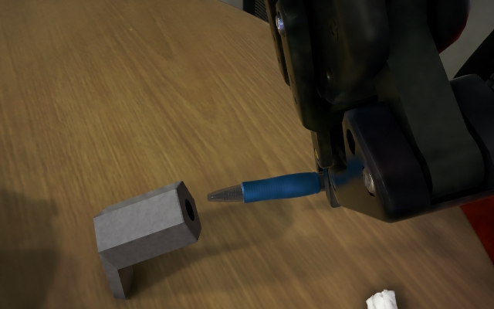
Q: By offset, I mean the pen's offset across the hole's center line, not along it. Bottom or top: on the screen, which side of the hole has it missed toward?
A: top
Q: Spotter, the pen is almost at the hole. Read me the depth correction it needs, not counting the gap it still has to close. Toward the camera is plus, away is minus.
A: -4.2 mm
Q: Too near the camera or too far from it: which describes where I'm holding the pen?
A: Too near the camera.
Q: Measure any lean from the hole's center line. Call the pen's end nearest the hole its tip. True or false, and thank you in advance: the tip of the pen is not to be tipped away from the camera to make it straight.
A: False
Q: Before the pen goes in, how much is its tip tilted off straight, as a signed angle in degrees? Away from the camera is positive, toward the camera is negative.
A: -9.7°
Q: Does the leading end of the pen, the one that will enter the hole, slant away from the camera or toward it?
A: toward
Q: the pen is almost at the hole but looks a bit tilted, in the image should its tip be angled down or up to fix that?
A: its tip should be angled down.
